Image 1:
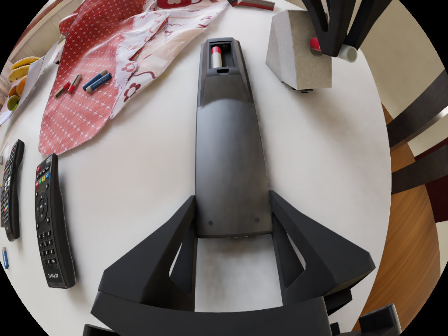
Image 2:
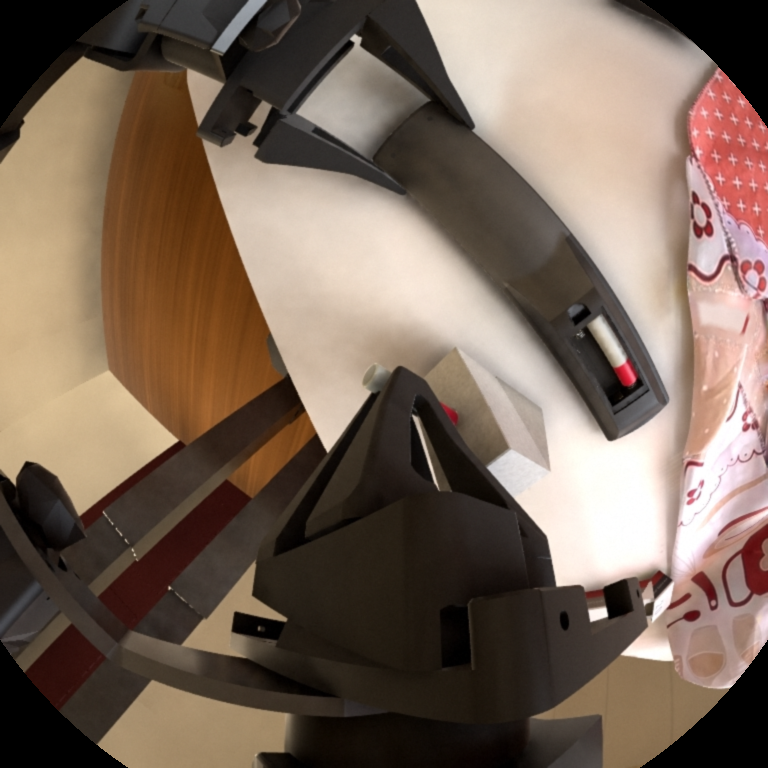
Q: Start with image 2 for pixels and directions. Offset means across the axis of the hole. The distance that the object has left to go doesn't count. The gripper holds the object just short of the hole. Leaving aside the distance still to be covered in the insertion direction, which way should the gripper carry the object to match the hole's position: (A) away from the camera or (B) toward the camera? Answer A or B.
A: A
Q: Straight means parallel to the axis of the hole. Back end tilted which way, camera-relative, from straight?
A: Away from the camera.
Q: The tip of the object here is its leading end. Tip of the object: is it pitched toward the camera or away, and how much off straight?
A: Toward, 6°
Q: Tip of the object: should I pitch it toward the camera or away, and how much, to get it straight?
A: Away, 6°
